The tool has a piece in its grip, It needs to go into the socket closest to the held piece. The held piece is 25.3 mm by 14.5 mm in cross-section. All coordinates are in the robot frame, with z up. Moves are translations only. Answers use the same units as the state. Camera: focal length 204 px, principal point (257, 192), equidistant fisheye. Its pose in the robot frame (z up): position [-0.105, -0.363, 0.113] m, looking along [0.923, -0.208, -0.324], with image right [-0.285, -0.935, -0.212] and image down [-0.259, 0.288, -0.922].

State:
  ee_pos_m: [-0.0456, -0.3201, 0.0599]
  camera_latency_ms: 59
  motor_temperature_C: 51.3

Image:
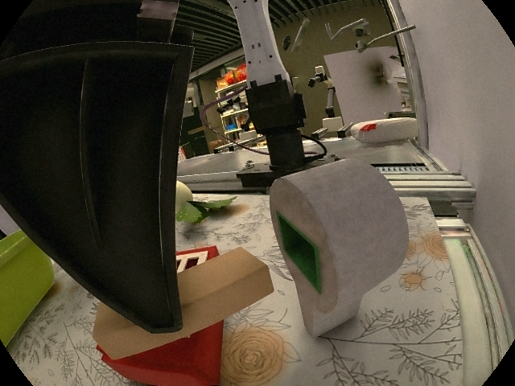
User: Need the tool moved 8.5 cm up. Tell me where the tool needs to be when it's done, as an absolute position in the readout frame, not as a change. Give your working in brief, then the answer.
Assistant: Now at [-0.0456, -0.3201, 0.0599]
Move by [0.0000, 0.0000, 0.0850]
x: -0.0456 + 0.0000 = -0.0456
y: -0.3201 + 0.0000 = -0.3201
z: 0.0599 + 0.0850 = 0.1449
Final answer: [-0.0456, -0.3201, 0.1449]
